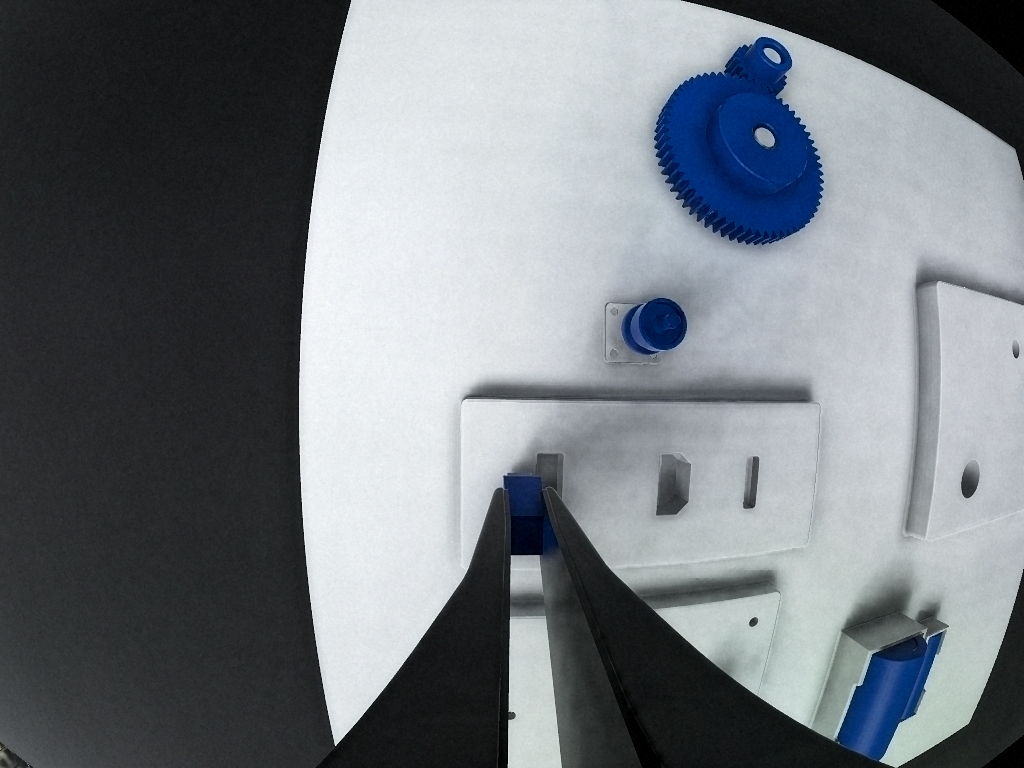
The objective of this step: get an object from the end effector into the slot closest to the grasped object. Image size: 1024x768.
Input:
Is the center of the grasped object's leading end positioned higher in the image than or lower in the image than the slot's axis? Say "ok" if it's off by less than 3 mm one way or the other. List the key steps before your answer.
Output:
Leading end at (518, 504), slot at (549, 487)
Gap along the axis ≈ 1.6 mm
Pushed straight in, it lands at (518, 502)
Its miss has a component of 14.7 px toward the bottom of the picture
Scale that way ≈ 3.45 px/mm
Offset = 14.7 / 3.45 = 4.3 mm
Answer: lower
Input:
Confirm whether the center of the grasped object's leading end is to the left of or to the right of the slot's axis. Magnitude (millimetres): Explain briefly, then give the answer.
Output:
Leading end at (518, 504), slot at (549, 487)
Gap along the axis ≈ 1.6 mm
Pushed straight in, it lands at (518, 502)
Its miss has a component of 31.0 px to the left
Scale that way ≈ 3.57 px/mm
Offset = 31.0 / 3.57 = 8.7 mm
Answer: 8.7 mm left
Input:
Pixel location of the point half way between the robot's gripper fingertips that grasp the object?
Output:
(521, 496)
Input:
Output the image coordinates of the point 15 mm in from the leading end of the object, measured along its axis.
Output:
(522, 521)
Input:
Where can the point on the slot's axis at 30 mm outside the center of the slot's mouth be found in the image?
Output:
(566, 517)
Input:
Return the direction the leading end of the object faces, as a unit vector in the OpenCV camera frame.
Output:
[-0.05, -0.03, 1.00]
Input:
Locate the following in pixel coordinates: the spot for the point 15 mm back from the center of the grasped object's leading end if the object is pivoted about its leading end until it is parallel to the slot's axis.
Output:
(522, 519)
